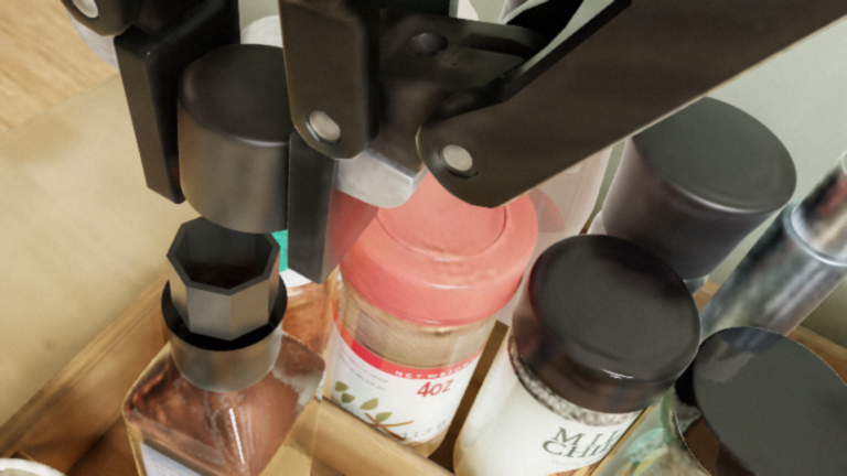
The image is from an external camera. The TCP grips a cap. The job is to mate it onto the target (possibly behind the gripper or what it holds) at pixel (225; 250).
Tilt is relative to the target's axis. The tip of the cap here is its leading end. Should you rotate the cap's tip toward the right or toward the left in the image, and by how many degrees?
Toward the right, 3°
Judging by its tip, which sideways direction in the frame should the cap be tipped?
Right
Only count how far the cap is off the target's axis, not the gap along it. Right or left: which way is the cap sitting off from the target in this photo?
right
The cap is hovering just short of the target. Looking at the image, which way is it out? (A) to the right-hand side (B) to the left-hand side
A
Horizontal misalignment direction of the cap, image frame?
right
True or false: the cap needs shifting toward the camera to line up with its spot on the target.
True
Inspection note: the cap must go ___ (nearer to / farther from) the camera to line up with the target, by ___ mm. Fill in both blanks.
Nearer to, 1.0 mm
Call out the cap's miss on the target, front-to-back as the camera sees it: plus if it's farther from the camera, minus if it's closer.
+1.0 mm
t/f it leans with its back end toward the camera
false
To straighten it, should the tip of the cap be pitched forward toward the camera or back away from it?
The tip should be pitched back away from the camera.
